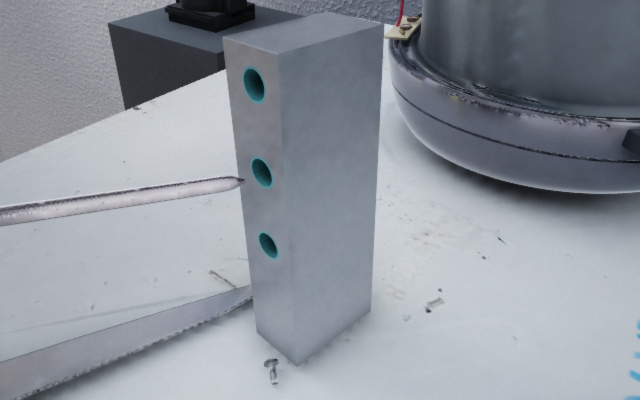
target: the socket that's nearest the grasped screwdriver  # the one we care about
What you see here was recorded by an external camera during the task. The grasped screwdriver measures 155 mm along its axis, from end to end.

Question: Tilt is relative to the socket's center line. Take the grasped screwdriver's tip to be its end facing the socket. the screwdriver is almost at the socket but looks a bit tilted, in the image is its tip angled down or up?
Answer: its tip is angled down.

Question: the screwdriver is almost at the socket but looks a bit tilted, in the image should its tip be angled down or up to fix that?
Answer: its tip should be angled up.

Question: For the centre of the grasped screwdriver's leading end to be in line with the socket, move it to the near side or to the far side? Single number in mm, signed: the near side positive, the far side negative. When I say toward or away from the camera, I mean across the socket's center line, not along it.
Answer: -2.3

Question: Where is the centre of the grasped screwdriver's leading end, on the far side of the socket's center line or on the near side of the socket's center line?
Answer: Near side

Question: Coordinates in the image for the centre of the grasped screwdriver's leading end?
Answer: [245, 180]

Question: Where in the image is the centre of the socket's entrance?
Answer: [261, 172]

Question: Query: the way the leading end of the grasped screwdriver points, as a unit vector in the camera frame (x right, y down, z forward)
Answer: [0.79, -0.14, 0.60]

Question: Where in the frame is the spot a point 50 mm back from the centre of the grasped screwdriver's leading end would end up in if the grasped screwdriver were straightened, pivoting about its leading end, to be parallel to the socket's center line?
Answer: [55, 265]

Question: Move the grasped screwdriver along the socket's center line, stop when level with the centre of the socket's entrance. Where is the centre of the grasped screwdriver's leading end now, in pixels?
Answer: [265, 171]
